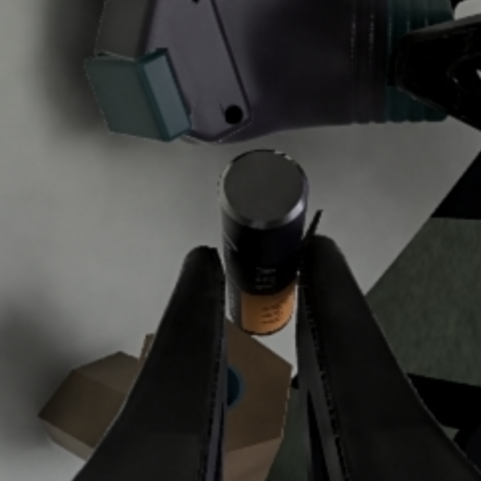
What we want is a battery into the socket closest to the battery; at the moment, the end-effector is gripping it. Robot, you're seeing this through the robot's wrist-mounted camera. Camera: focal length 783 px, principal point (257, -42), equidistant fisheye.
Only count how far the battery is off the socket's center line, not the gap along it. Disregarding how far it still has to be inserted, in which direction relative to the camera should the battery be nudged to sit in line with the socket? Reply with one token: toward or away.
away
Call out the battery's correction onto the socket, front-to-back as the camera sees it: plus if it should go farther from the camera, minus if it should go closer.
+1.4 mm
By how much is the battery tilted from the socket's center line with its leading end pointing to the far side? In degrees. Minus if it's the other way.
17.6
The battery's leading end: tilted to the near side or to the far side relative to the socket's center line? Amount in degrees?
17.6° to the far side
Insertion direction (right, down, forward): [-0.14, 0.86, 0.49]
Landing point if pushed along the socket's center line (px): (237, 397)
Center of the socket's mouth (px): (211, 385)
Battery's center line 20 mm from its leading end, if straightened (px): (281, 231)
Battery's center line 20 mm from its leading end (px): (261, 265)
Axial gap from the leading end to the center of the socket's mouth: 31.0 mm
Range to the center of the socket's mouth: 15.5 cm
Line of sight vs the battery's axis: 18.1°
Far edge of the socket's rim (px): (217, 362)
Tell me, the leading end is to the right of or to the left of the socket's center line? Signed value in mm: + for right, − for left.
5.2
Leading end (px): (260, 309)
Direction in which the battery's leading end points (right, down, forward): [0.00, 0.69, 0.72]
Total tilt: 18.2°
